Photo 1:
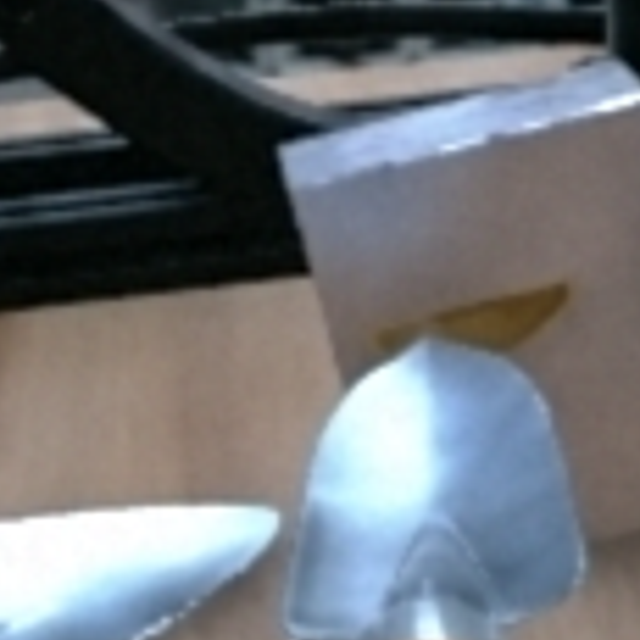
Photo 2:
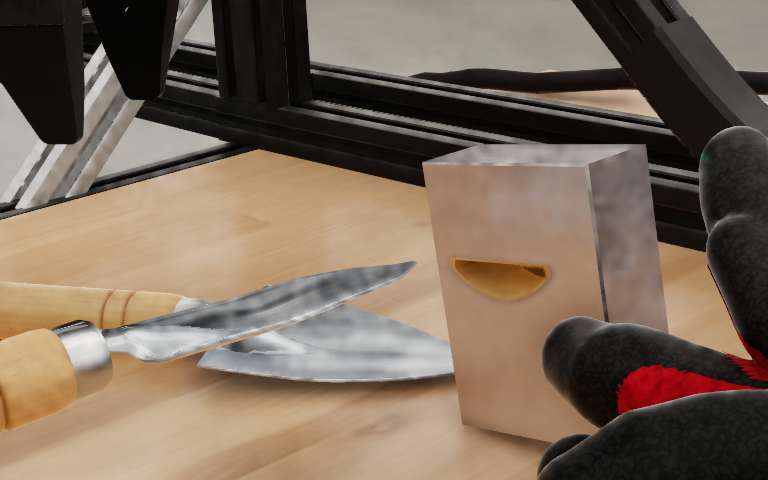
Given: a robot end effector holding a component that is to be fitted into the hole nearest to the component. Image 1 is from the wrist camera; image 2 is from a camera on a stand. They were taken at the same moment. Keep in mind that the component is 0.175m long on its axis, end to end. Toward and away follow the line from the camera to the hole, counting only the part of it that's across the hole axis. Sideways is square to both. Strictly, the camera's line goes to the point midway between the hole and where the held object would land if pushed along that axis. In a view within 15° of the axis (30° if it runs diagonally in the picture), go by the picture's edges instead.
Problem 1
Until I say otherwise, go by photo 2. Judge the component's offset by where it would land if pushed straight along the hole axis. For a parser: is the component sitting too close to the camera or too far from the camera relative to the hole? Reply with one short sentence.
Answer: It is too far from the camera.
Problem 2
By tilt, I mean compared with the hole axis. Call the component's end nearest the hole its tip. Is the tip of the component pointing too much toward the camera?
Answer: Yes
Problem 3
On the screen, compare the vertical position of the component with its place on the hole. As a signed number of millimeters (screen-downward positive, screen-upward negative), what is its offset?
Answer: -11 mm
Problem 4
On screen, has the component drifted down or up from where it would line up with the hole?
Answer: Up
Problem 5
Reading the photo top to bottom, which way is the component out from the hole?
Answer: Toward the top
